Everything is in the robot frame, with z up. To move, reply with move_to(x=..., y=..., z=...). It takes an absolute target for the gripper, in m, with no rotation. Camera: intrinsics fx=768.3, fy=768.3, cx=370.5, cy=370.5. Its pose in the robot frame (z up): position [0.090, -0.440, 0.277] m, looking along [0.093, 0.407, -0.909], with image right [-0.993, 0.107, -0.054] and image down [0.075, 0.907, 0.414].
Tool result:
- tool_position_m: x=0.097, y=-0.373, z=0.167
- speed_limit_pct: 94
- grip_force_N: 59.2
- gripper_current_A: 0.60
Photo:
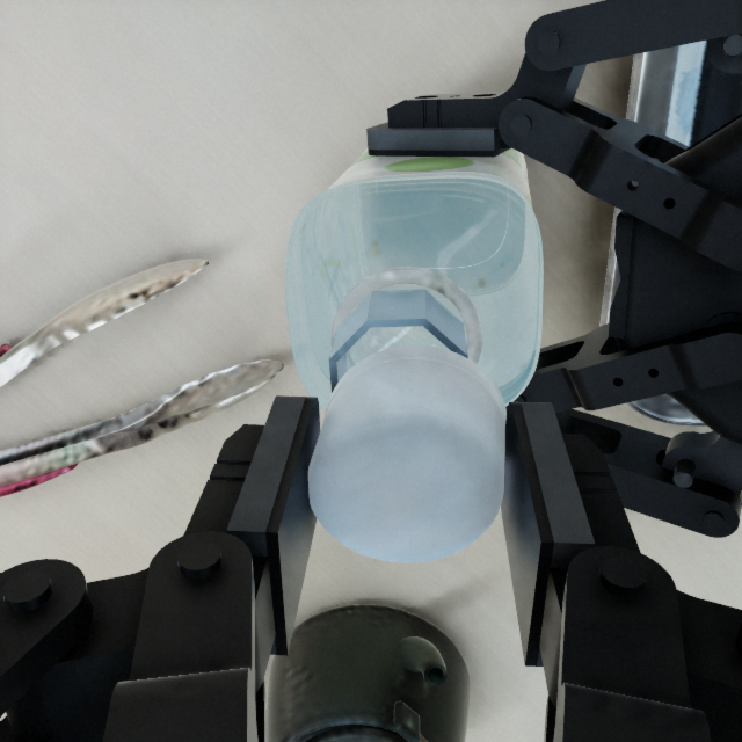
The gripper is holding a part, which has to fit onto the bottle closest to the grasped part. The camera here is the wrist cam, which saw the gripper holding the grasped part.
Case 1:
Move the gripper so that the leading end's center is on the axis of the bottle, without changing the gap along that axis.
move_to(x=0.100, y=-0.377, z=0.167)
